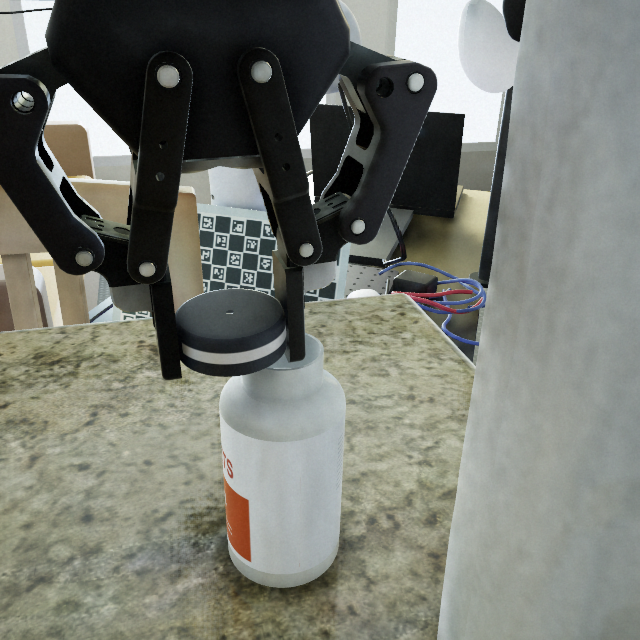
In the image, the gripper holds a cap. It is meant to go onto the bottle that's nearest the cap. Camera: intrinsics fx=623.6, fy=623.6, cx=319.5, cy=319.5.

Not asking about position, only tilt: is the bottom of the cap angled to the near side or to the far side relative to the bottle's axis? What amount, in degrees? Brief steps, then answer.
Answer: Bottom at (232, 346)
10 mm back along its center line: (230, 322)
If it were straight, that would be at (231, 322)
The difference has a component of 0.5 px to the near side
At about 1.28 px/mm, that's 0.5 / 1.28 = 0.4 mm
Its top leans asin(0.4 / 10) = 2° that way, so its bottom points to the far side
Final answer: Far side, 2°

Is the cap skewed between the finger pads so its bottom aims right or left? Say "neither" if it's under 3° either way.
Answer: neither

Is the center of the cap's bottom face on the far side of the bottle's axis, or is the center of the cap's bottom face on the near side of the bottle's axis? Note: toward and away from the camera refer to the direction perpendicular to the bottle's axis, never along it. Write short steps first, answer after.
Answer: Bottom at (232, 346), bottle at (282, 348)
Gap along the axis ≈ 5.5 mm
Pushed straight on, it lands at (233, 359)
Its miss has a component of 9.1 px to the near side
Scale that way ≈ 1.34 px/mm
Offset = 9.1 / 1.34 = 6.8 mm
Final answer: Near side

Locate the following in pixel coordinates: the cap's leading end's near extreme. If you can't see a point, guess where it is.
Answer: (231, 377)

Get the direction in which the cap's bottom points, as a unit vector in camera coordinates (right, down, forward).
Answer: [0.00, 0.87, 0.49]
